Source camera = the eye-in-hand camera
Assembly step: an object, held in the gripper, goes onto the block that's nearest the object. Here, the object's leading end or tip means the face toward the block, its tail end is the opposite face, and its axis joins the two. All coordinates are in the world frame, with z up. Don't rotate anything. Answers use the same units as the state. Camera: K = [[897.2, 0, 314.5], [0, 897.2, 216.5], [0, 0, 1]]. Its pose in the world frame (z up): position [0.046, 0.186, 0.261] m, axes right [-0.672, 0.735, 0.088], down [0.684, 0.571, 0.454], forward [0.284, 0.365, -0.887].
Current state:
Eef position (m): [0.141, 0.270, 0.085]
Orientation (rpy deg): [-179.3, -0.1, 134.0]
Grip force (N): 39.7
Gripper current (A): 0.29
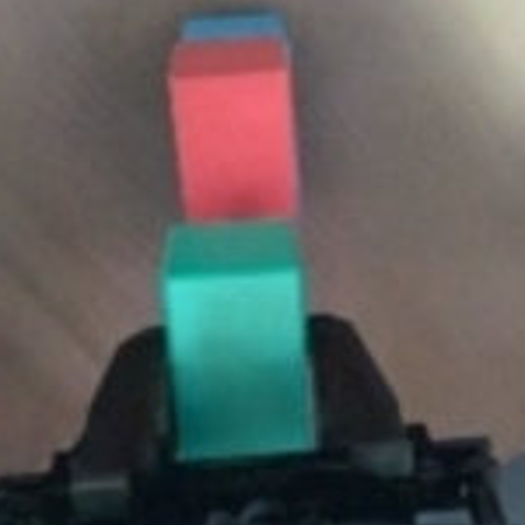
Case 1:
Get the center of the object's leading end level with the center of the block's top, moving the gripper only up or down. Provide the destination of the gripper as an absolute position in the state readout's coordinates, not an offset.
[0.141, 0.270, 0.067]
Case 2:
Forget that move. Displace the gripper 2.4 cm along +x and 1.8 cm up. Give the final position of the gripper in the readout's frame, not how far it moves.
[0.165, 0.270, 0.103]
